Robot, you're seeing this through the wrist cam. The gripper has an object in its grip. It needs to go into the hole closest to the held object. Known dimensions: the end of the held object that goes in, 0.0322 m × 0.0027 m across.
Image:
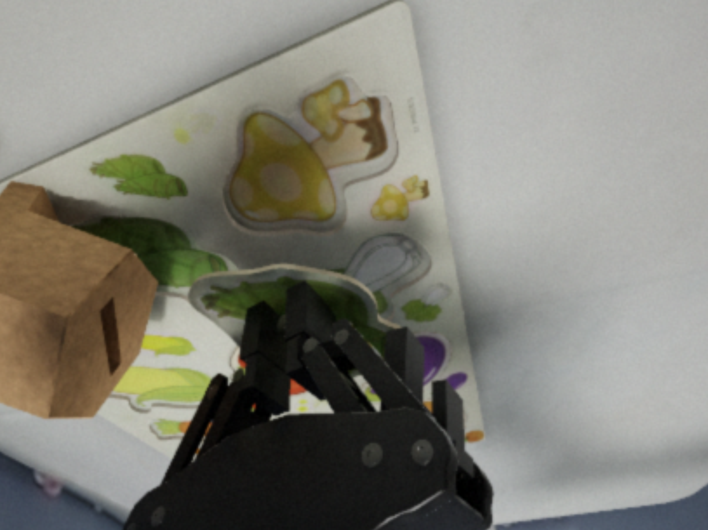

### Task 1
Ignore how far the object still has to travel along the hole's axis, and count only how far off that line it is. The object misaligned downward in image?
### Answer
No
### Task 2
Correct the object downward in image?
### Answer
Yes
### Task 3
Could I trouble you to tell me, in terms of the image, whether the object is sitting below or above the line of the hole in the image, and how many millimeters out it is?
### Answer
Above, 24.7 mm
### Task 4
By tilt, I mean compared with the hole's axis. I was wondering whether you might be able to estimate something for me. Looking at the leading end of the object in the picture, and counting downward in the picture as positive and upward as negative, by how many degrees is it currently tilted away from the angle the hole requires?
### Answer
+3°
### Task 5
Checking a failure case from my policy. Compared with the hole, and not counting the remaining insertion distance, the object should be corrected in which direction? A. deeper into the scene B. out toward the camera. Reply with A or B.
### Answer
A
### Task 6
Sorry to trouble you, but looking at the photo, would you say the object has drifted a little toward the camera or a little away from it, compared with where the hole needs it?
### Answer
toward
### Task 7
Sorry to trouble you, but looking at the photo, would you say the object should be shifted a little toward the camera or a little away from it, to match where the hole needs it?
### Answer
away
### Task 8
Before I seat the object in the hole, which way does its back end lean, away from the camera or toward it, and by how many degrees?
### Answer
Away from the camera, by 3 degrees.
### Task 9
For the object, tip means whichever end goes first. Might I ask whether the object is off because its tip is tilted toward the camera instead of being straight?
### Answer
Yes
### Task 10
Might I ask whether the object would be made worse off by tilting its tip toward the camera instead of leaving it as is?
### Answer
Yes
